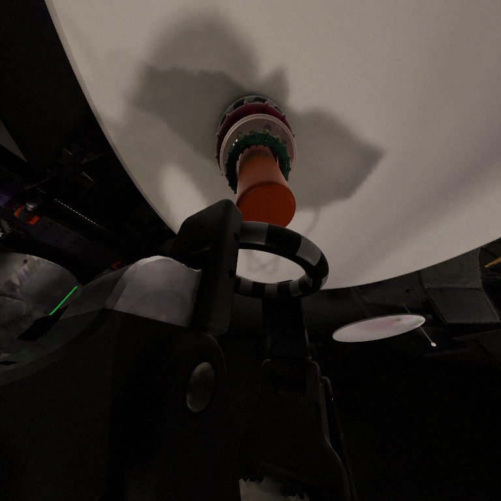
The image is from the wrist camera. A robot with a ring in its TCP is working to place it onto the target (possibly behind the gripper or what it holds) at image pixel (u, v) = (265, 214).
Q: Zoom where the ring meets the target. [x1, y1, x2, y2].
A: [110, 110, 330, 330]
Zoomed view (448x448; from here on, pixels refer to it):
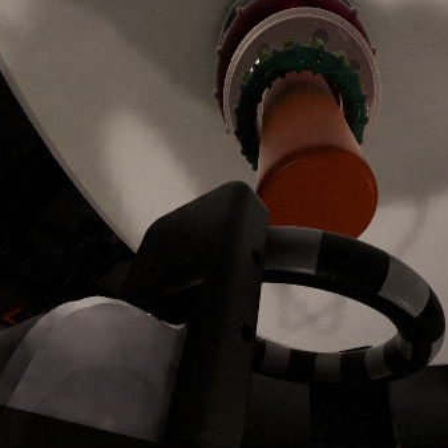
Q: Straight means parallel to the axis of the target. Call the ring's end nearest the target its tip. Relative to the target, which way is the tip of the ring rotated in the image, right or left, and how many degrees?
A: Right, 14 degrees
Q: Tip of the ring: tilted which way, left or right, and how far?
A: 14° to the right
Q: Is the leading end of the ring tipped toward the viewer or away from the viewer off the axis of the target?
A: Toward
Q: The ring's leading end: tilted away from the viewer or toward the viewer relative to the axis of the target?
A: Toward
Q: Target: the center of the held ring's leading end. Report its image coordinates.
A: (302, 309)
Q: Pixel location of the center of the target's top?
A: (317, 212)
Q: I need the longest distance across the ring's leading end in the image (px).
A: 256 px
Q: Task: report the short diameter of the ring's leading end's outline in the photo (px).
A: 133 px
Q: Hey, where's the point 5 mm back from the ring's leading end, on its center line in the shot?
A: (298, 328)
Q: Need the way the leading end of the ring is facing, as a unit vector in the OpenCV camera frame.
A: [0.18, -0.82, 0.55]
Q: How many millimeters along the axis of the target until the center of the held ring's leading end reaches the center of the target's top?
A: 40 mm
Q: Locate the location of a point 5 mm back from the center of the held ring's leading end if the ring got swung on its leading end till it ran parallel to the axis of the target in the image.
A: (303, 326)
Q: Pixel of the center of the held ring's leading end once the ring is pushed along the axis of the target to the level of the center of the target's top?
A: (293, 215)
